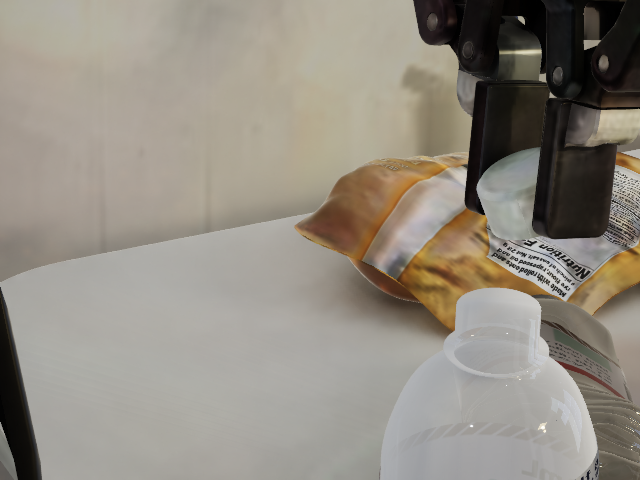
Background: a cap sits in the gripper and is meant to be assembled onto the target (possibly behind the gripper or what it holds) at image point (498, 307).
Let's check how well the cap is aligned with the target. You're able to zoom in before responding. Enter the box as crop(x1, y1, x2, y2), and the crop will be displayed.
crop(350, 140, 640, 430)
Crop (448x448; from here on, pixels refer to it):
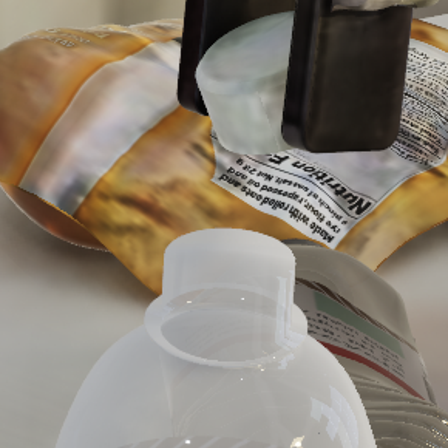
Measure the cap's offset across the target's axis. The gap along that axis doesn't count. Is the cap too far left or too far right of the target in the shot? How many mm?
Right, 9.0 mm
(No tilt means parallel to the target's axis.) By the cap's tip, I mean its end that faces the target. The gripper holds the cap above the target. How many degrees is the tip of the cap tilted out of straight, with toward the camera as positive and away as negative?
-3°
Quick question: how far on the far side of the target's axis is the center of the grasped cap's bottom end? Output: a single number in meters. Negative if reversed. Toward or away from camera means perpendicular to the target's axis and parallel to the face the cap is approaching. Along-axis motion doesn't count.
0.0019
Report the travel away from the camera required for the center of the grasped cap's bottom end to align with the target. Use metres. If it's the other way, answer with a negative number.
-0.0019
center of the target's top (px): (229, 258)
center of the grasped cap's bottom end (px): (289, 113)
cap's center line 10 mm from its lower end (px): (272, 66)
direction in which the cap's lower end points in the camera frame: [0.34, 0.84, 0.43]
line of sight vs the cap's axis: 63 deg
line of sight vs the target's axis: 62 deg
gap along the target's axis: 0.0292 m
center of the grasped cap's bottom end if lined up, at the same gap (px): (239, 115)
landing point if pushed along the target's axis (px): (279, 257)
